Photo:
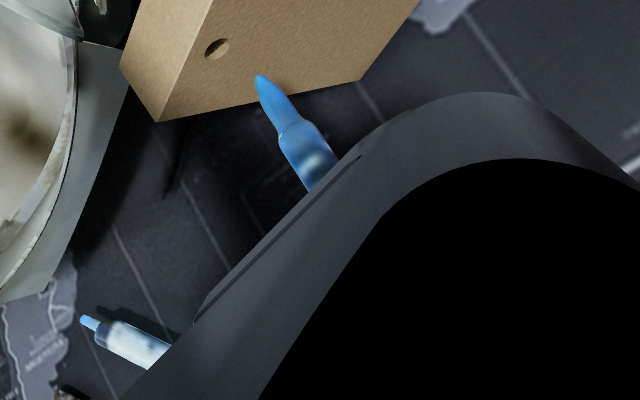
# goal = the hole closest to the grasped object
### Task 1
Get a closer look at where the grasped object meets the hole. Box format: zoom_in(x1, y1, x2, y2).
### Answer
zoom_in(80, 0, 360, 280)
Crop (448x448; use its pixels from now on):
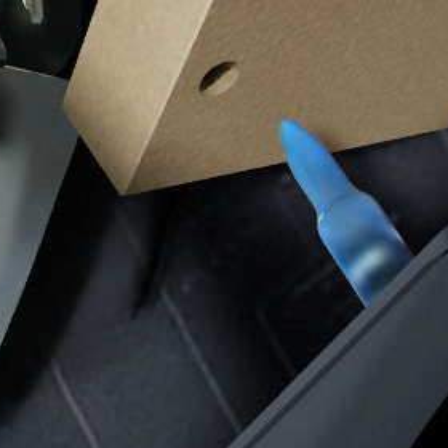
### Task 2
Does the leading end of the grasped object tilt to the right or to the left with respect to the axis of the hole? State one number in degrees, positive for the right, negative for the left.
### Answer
0
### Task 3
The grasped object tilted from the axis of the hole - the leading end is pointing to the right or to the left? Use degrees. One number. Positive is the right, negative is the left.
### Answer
0
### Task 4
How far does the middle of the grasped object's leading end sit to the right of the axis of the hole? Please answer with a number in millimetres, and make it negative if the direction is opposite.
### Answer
3.3
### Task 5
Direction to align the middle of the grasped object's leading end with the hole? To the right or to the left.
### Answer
left
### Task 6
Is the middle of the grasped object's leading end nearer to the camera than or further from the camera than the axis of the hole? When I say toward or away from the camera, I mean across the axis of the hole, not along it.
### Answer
nearer
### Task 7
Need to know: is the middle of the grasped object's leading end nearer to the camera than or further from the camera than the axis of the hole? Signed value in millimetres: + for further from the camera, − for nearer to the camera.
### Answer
-2.9
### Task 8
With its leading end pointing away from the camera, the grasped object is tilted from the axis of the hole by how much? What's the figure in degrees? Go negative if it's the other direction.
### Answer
0
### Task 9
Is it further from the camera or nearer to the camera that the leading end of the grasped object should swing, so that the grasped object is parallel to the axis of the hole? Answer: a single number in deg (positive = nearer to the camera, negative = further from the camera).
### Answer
0
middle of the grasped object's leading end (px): x=283, y=122
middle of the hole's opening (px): x=219, y=79
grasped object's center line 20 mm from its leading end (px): x=371, y=242
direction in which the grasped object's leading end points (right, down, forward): [-0.57, -0.79, 0.23]
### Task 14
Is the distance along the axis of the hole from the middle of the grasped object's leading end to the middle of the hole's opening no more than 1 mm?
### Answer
no
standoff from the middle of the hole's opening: 12.1 mm
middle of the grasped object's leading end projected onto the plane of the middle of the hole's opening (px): x=232, y=54
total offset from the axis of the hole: 4.4 mm
